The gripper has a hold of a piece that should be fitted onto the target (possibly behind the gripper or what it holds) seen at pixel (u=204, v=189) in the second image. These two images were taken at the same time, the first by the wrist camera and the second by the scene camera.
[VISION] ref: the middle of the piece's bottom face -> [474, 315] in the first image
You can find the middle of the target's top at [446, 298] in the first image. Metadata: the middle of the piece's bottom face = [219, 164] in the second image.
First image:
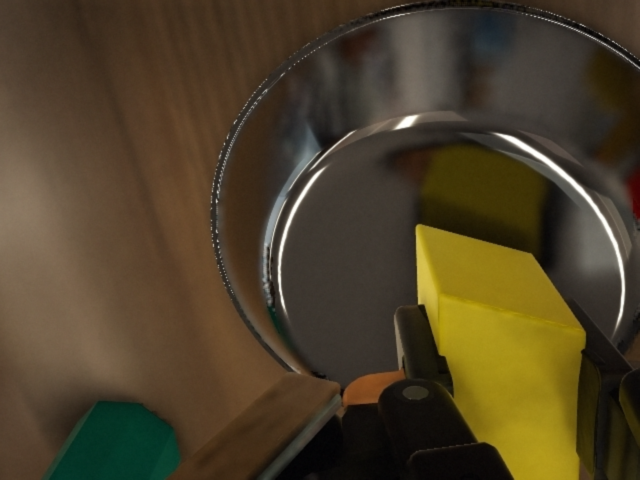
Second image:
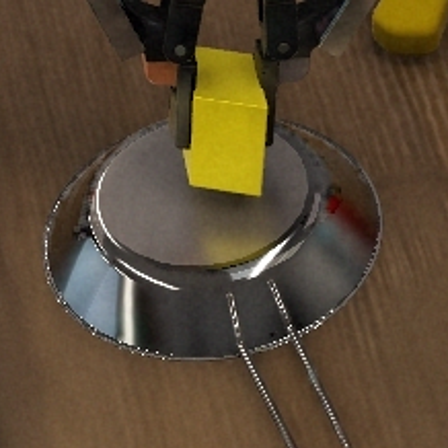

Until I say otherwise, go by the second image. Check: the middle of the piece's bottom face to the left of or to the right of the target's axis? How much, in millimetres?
Right, 7 mm
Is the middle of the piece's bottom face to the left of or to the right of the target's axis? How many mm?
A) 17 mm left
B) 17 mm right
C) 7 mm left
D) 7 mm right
D
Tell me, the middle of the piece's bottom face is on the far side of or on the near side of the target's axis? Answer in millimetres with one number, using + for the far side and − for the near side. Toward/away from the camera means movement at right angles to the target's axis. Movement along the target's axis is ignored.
2
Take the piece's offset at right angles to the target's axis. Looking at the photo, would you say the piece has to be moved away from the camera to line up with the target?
No
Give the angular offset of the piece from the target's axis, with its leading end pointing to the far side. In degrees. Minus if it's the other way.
-10
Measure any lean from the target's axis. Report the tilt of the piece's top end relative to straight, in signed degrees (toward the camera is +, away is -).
-10°
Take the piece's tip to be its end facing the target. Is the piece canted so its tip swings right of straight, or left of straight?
Left
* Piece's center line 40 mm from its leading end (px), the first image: [511, 407]
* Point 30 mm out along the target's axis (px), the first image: [440, 375]
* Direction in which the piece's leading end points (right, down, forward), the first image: [0.02, -0.34, 0.94]
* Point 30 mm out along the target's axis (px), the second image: [196, 134]
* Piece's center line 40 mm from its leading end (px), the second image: [224, 75]
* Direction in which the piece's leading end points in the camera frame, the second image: [-0.03, 0.79, 0.62]
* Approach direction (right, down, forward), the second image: [0.13, 0.65, 0.75]
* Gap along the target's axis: 10 mm
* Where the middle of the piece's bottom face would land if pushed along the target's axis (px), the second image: [221, 182]
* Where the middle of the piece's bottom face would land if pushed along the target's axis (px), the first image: [474, 291]
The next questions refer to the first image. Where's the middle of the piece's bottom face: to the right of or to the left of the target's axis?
Right
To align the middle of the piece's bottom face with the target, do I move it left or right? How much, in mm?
Left, 7 mm
